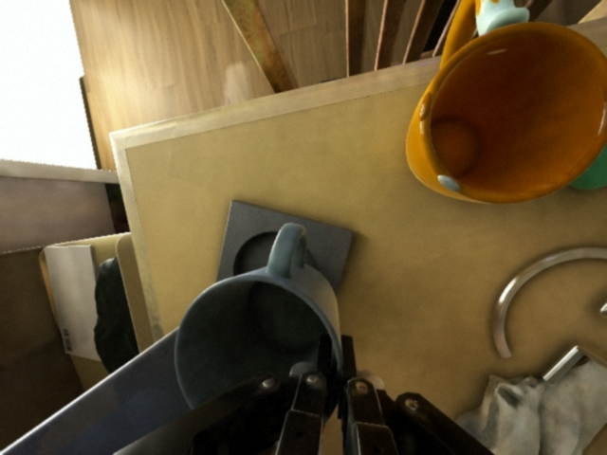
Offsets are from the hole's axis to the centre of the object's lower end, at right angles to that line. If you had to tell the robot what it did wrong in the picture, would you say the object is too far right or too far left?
I'd say it's too far right.
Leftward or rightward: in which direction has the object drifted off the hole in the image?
Rightward
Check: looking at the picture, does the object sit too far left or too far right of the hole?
Too far right
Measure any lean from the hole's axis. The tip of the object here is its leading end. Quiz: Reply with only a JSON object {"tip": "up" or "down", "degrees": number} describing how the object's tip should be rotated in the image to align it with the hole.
{"tip": "up", "degrees": 6}
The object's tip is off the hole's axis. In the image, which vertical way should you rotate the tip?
Up
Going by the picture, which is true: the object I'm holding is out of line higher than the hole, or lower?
lower
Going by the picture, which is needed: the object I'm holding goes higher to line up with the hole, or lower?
higher
